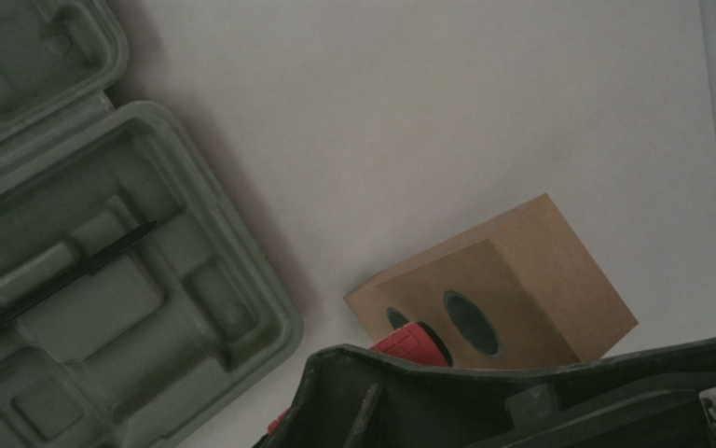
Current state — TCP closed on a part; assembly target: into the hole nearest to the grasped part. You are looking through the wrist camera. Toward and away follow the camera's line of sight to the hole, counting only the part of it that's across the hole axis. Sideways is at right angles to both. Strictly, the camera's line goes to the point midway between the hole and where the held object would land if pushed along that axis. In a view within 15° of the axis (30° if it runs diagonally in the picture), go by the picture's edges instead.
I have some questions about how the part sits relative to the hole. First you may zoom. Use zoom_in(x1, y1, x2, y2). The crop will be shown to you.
zoom_in(380, 250, 540, 410)
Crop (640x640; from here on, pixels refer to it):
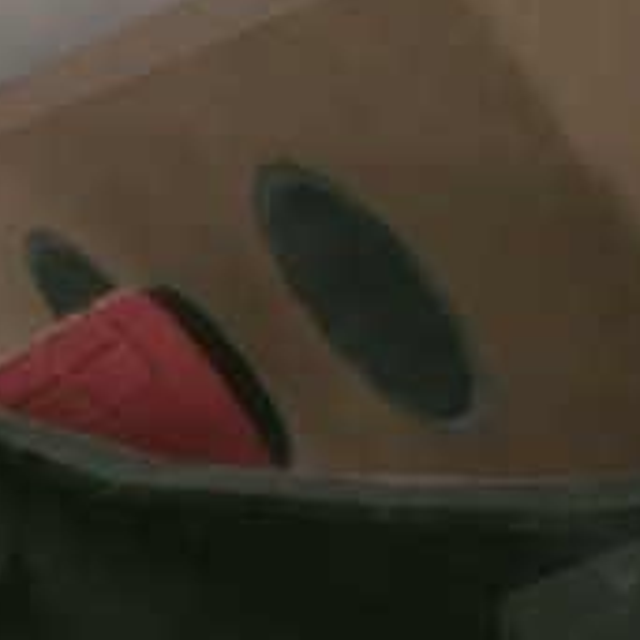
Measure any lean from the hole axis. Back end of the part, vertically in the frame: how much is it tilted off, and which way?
2°, up
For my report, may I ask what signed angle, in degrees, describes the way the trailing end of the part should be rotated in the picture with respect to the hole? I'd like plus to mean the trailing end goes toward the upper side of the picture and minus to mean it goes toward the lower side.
-2°
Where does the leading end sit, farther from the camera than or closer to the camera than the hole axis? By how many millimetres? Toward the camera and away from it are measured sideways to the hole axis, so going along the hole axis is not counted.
Closer, 2.8 mm
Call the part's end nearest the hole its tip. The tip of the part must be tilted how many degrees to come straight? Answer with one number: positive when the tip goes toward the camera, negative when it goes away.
-7°
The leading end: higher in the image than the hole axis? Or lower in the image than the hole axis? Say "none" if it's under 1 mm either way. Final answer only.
Higher
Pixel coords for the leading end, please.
(237, 363)
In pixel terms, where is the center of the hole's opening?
(367, 300)
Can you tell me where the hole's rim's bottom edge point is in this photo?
(463, 417)
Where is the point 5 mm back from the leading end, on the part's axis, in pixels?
(184, 402)
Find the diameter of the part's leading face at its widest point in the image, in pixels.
236 px
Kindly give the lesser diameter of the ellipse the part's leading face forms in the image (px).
46 px
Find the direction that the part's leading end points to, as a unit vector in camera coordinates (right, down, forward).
[0.81, -0.55, 0.20]
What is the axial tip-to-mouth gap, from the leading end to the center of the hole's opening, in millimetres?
12.3 mm
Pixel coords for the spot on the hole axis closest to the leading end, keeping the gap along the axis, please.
(249, 396)
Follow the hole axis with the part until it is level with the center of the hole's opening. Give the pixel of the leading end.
(357, 267)
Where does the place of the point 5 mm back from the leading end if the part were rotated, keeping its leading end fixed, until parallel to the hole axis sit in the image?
(187, 403)
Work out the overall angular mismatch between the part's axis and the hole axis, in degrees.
7°
